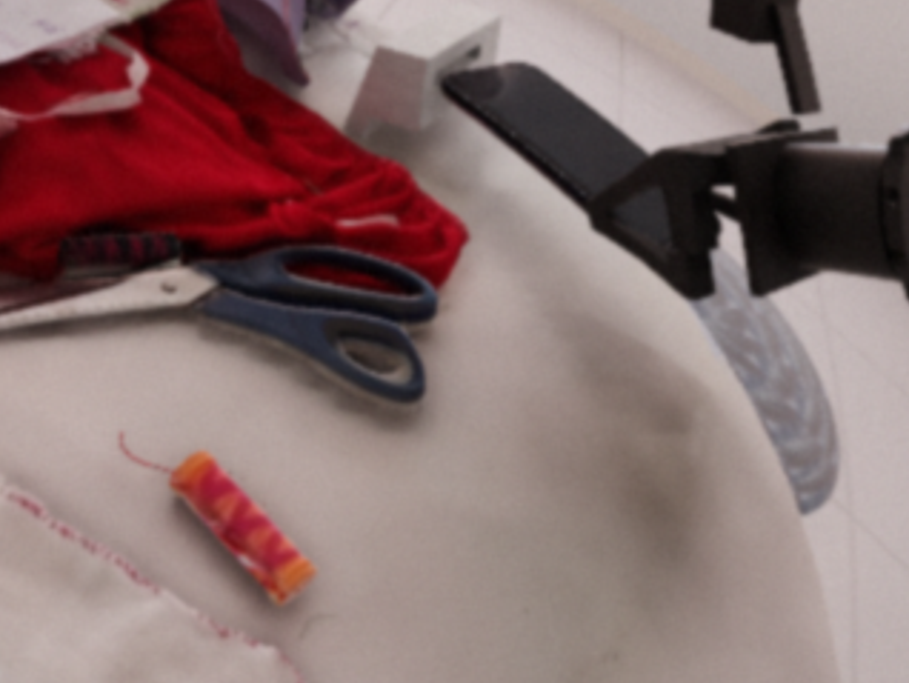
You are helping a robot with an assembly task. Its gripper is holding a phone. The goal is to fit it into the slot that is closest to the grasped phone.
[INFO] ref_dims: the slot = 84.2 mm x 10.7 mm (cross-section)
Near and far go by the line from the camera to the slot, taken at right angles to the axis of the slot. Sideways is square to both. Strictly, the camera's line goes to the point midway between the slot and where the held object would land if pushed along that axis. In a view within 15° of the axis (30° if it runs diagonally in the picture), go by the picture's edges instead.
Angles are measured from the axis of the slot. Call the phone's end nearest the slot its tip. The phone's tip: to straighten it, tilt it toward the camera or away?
Toward, by 19.9°.
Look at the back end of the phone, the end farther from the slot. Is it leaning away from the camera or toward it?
Toward it
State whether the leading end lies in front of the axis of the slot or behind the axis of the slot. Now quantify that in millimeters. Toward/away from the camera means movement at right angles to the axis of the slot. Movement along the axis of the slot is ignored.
Hard to tell from this view: somewhere between 20 mm in front and 5 mm behind. I'd look again from closer, or from another side.
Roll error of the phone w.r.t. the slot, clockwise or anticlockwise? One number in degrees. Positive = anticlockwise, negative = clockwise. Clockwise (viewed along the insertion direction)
+5.9
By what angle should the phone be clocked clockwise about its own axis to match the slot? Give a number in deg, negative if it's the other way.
+5.9
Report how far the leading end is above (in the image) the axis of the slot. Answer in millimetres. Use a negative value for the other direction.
0
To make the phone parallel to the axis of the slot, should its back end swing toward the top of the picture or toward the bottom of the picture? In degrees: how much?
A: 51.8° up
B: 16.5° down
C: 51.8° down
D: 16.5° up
D
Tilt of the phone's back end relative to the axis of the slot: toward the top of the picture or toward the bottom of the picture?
down
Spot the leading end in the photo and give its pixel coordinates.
(479, 71)
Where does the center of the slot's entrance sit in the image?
(458, 65)
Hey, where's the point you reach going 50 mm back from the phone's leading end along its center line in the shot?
(542, 118)
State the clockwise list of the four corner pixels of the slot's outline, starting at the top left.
(435, 72), (480, 43), (478, 58), (433, 89)
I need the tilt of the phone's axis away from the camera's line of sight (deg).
57.3°
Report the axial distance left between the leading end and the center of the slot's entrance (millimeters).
13 mm
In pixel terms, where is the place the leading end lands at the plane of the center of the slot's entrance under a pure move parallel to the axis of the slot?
(458, 64)
